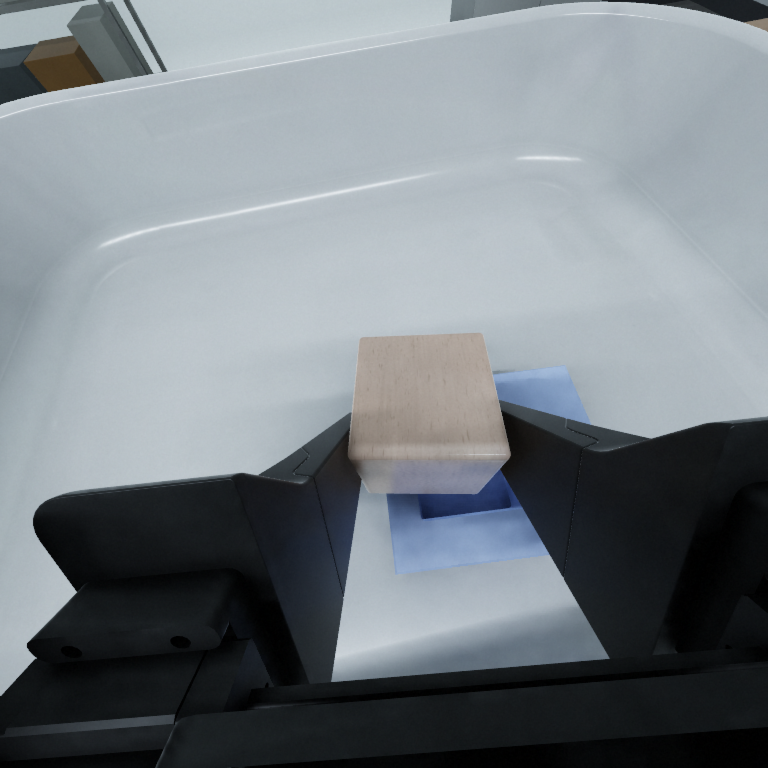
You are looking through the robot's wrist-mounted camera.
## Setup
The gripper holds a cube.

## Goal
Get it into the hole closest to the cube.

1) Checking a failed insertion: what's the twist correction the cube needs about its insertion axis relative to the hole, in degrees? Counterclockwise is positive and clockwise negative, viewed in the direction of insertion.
8°
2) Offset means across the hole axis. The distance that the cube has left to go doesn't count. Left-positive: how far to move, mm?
-21.7 mm
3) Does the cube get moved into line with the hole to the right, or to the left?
right
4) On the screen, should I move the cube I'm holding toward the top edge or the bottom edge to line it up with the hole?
bottom
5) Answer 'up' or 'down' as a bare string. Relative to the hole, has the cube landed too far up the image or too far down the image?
up
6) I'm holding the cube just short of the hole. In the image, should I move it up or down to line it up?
down
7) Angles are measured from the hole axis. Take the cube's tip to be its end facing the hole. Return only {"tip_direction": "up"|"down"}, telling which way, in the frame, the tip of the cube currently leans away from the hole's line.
{"tip_direction": "down"}
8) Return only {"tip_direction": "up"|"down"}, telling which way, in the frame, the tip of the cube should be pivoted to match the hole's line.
{"tip_direction": "up"}
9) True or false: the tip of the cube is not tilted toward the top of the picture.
True
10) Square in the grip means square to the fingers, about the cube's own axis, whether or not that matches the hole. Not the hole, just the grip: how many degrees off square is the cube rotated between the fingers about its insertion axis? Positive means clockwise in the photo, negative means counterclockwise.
6°
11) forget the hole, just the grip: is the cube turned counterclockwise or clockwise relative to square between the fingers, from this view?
clockwise
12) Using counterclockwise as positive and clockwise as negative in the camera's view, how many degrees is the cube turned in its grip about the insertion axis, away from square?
-6°
